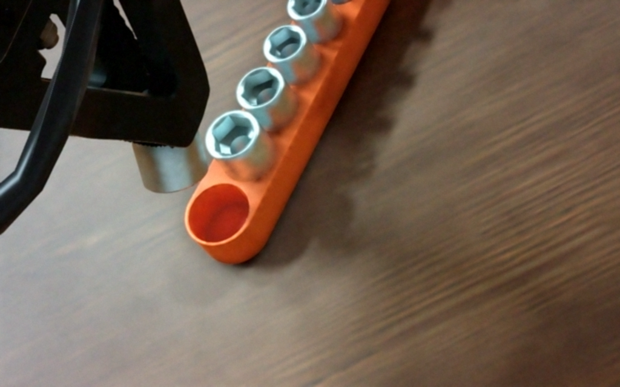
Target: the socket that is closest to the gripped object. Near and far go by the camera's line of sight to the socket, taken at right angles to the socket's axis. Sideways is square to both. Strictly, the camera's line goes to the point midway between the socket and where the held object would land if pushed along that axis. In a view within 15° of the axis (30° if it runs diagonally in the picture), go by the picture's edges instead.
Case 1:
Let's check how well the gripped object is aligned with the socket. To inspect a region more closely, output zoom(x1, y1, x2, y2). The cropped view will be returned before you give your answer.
zoom(110, 90, 270, 250)
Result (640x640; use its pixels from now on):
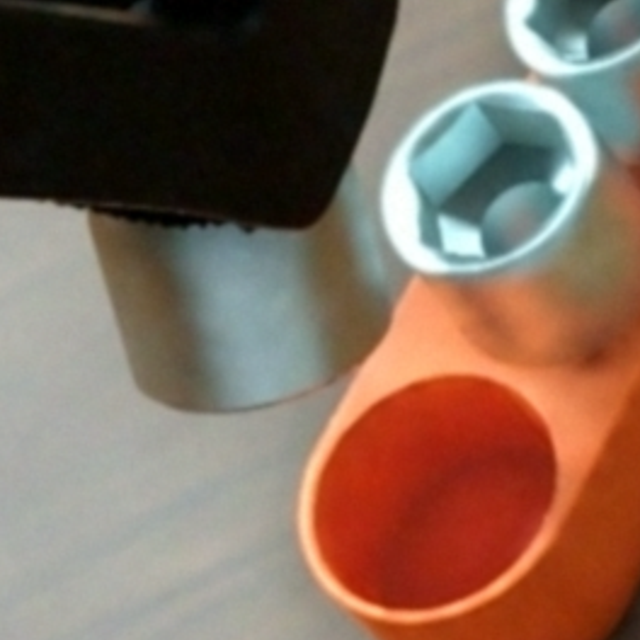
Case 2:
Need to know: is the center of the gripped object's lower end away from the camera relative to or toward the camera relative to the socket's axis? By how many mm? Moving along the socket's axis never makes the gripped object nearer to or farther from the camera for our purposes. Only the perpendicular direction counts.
away, 2.9 mm
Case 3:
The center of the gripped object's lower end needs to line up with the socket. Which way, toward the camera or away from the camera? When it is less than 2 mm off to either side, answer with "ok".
toward
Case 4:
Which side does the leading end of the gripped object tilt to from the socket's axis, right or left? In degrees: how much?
left, 23°
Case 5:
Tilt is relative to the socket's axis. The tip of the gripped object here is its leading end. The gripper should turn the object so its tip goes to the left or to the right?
So the tip goes to the right.
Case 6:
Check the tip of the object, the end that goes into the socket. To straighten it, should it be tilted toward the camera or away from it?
Away from it
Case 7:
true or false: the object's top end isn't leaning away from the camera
false
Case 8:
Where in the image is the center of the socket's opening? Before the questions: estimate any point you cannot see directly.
(433, 491)
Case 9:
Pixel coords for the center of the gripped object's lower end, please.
(265, 349)
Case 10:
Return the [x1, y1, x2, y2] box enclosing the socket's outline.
[313, 376, 554, 610]
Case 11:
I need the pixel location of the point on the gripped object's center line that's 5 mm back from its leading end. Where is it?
(244, 275)
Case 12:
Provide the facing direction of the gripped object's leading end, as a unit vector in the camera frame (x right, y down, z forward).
[0.20, 0.86, 0.47]
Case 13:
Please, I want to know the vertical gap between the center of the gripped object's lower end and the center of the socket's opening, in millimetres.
17.7 mm
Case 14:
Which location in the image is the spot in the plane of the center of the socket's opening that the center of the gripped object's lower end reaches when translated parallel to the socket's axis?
(385, 483)
